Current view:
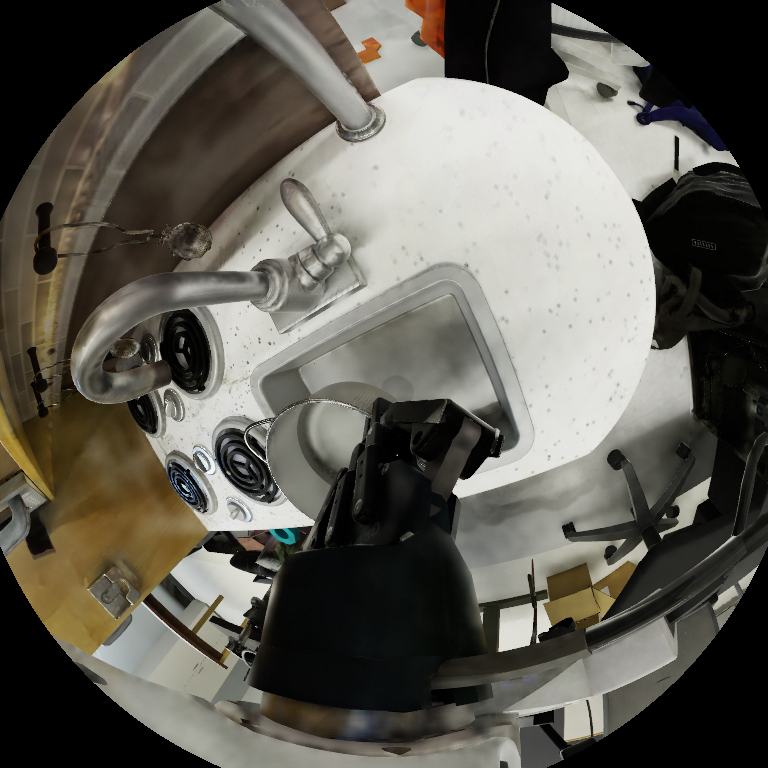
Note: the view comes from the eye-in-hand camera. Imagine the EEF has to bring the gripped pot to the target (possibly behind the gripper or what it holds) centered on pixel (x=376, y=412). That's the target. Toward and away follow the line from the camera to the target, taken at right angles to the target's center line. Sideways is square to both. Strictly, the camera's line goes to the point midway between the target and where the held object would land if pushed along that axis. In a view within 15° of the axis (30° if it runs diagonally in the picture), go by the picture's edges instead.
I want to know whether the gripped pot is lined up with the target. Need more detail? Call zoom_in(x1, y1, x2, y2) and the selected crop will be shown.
zoom_in(180, 260, 640, 720)
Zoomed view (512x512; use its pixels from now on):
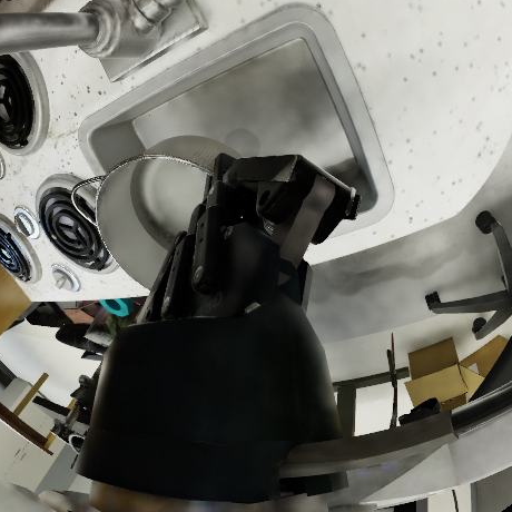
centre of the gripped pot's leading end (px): [201, 198]
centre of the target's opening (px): [218, 169]
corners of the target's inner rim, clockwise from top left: [83, 134], [306, 15], [381, 206], [162, 266]
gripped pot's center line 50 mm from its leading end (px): [178, 232]
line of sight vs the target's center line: 30 degrees
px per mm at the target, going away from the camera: 1.1
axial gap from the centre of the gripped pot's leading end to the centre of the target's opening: 8.9 mm
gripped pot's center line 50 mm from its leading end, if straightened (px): [178, 232]
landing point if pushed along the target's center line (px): [204, 193]
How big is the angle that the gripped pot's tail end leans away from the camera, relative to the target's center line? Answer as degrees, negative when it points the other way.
0
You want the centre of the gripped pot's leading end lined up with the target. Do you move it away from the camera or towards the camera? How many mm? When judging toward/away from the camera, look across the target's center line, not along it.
towards, 27.7 mm
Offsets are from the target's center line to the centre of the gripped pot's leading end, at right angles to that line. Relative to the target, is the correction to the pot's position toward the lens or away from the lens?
Toward the lens
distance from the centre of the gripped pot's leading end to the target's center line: 27.7 mm
